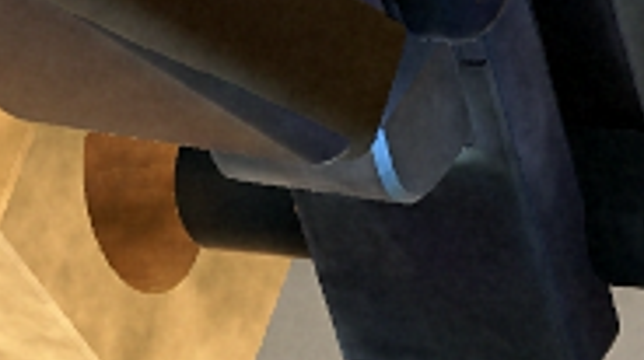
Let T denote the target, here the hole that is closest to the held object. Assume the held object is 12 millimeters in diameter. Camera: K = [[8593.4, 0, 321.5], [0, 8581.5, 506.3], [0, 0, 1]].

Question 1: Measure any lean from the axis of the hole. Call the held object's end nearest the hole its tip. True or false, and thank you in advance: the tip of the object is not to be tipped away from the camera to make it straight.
True
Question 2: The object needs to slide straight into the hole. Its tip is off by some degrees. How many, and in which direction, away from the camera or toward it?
3 degrees, away from the camera.
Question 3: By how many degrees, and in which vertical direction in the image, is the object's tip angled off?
8° up
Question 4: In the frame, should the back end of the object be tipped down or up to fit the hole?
up
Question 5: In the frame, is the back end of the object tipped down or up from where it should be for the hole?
down
